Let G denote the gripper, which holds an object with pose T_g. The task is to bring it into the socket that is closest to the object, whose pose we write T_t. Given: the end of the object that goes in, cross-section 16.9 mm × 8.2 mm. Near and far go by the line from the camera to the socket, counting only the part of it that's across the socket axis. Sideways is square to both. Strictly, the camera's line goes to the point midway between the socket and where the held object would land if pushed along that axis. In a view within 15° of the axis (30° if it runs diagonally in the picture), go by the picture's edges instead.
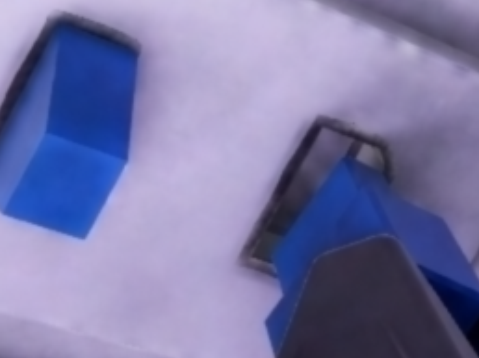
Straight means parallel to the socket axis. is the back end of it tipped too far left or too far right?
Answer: left

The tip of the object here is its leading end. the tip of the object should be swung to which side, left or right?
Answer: left

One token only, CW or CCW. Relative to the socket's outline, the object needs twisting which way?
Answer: CCW

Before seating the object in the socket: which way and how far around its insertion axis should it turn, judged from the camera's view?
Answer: counterclockwise 5.2°

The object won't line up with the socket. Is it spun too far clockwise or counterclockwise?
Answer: It's spun 5.2° too far clockwise.
